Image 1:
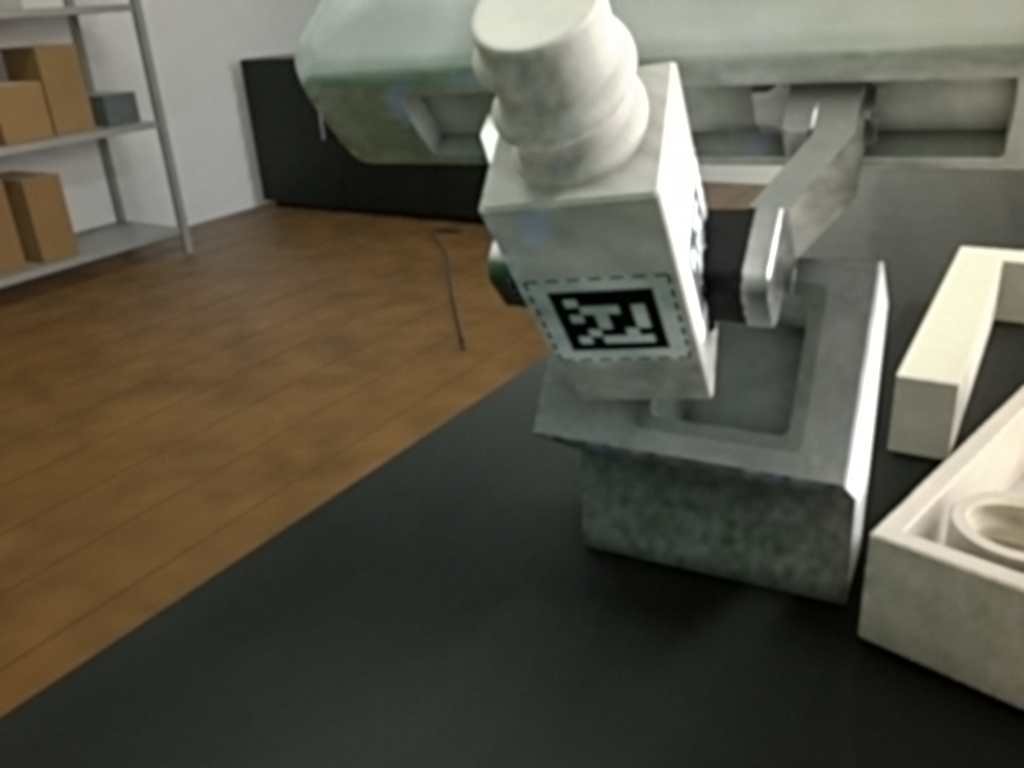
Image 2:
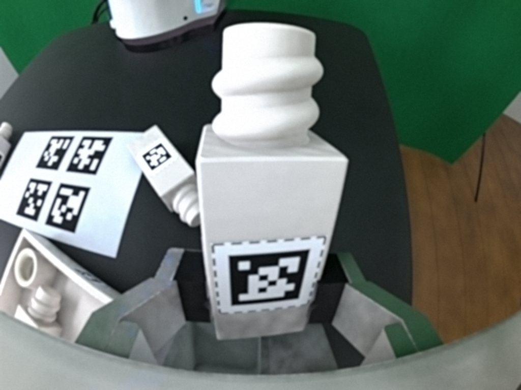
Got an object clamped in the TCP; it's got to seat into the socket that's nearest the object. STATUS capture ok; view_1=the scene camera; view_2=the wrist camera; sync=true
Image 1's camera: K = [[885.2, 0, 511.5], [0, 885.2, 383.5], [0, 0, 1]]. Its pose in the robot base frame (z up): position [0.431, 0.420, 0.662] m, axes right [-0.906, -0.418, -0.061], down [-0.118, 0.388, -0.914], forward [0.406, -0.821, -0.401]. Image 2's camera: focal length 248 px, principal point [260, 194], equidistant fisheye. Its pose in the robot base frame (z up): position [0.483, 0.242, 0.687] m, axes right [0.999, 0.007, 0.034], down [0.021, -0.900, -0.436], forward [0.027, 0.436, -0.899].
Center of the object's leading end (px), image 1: [647, 342]
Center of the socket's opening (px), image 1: [727, 357]
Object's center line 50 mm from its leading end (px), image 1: [595, 186]
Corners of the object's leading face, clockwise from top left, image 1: [590, 290], [720, 283], [712, 400], [573, 401]
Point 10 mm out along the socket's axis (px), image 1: [719, 348]
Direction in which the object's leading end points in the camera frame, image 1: [0.31, 0.51, 0.80]
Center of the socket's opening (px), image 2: [220, 345]
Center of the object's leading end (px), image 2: [255, 303]
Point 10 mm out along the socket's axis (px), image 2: [219, 327]
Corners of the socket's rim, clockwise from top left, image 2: [190, 318], [260, 324], [260, 376], [170, 366]
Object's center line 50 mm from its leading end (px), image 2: [261, 183]
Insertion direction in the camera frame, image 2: [-0.06, 0.99, 0.13]
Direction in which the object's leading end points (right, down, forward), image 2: [-0.05, 0.88, 0.47]
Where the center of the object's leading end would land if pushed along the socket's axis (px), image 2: [253, 343]
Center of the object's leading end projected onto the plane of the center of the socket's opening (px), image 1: [671, 361]
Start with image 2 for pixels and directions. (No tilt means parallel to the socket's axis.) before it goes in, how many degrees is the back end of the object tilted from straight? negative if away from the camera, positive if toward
+20°
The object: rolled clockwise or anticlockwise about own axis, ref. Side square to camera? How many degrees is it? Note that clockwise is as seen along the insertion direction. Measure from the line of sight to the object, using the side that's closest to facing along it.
Anticlockwise, 11 degrees
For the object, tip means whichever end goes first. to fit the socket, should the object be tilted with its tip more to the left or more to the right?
left
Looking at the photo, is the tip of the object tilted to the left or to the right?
To the right.
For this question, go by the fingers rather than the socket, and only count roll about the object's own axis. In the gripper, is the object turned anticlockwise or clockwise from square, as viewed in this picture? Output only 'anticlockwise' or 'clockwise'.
anticlockwise
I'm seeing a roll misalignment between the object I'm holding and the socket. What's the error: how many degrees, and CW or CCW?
10° CCW
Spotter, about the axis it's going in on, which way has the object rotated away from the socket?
Counterclockwise
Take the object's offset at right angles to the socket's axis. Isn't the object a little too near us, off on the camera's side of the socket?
No
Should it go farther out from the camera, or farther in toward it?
Farther in toward the camera, 2 mm.
